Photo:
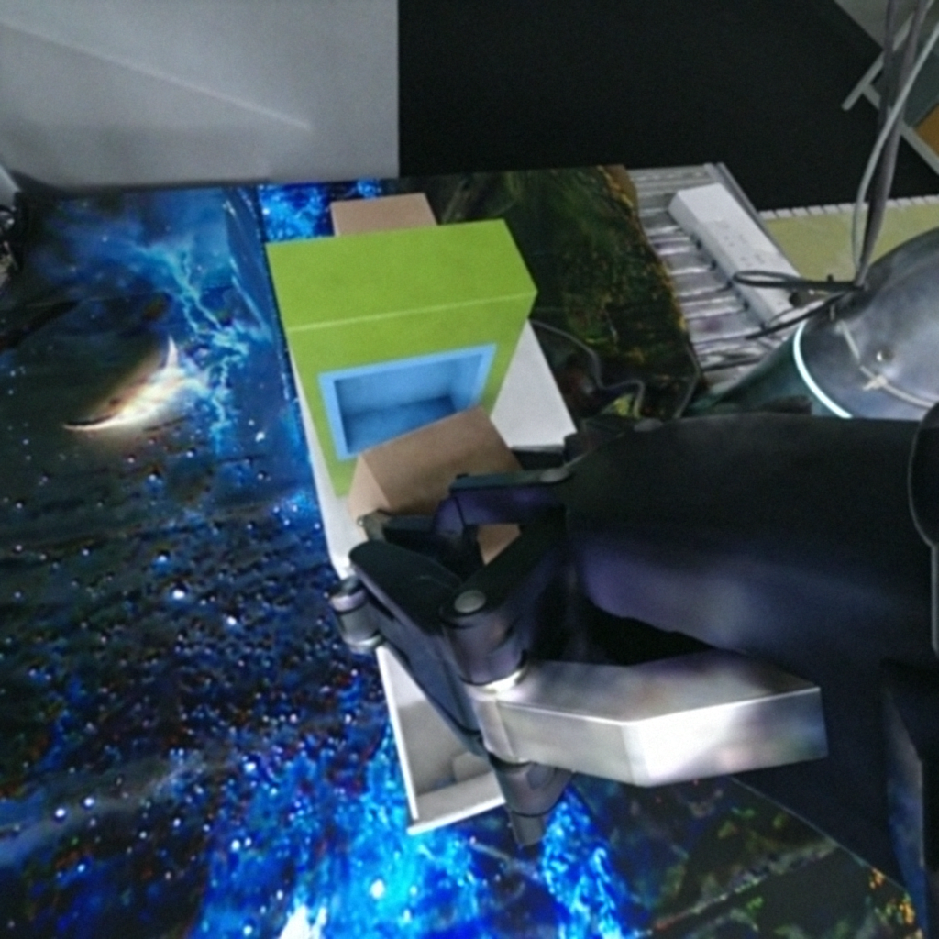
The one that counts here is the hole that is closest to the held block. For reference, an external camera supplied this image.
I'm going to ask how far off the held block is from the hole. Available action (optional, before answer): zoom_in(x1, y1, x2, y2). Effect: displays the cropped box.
zoom_in(260, 240, 540, 520)
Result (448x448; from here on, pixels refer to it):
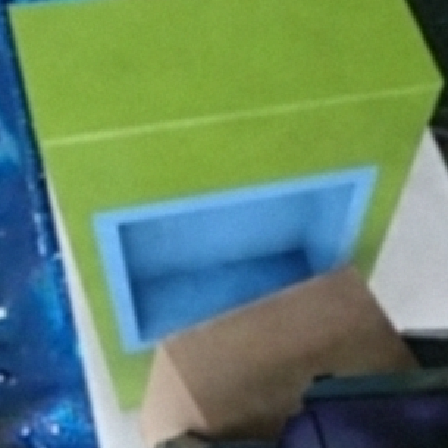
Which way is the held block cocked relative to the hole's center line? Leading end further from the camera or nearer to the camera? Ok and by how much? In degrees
nearer, 7°
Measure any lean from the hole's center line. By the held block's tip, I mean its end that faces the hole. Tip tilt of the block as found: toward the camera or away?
As found, the tip is tilted 7° toward the camera.
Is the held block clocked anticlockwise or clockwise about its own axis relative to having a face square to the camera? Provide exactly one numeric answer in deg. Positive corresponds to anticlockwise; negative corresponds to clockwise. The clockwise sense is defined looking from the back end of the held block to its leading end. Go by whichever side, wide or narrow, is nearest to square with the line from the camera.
-23
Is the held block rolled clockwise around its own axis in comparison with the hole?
yes
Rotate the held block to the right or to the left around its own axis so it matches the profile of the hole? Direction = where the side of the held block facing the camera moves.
left
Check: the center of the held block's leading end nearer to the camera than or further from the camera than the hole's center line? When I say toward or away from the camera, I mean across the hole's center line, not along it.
further
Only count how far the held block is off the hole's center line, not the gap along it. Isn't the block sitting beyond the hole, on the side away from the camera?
Yes
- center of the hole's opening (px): [237, 270]
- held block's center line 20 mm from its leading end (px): [274, 410]
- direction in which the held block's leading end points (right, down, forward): [-0.52, -0.83, 0.21]
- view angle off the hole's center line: 60°
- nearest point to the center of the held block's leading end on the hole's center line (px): [255, 326]
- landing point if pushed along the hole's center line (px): [221, 294]
